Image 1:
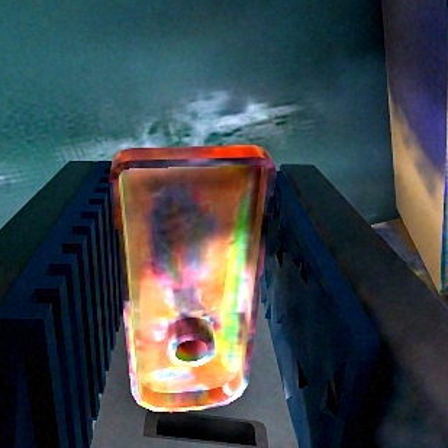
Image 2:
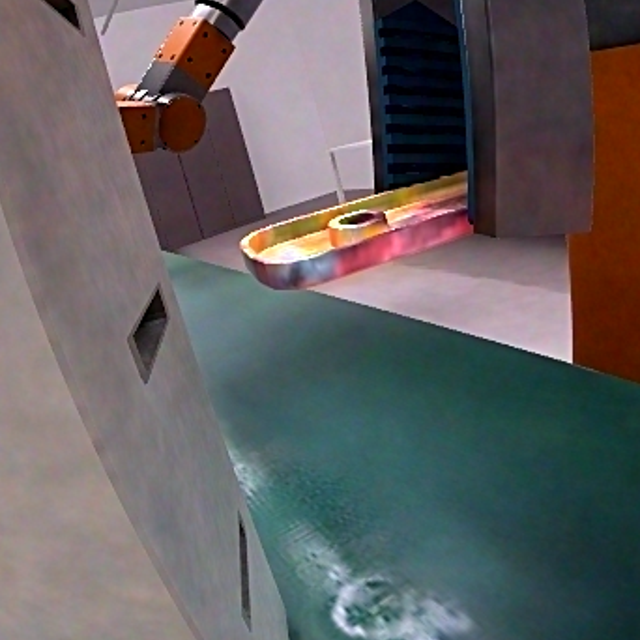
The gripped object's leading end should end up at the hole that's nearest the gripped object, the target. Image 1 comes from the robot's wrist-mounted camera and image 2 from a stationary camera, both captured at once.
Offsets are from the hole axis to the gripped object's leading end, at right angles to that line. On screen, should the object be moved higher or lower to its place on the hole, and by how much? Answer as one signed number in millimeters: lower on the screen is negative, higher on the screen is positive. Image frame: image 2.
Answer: -5 mm
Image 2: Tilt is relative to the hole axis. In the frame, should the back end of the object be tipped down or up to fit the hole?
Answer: down
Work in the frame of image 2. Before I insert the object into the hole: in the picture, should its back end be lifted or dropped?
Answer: Dropped
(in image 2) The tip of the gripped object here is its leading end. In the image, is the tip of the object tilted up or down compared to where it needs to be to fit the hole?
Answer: down
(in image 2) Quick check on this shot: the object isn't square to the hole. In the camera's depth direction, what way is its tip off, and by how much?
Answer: Toward the camera, 10°
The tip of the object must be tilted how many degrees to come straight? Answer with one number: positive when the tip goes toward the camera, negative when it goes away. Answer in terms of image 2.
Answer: -10°
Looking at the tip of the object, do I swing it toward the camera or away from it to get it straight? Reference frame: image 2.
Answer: Away
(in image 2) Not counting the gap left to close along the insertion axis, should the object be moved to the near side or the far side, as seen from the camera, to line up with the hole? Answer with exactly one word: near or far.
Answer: near
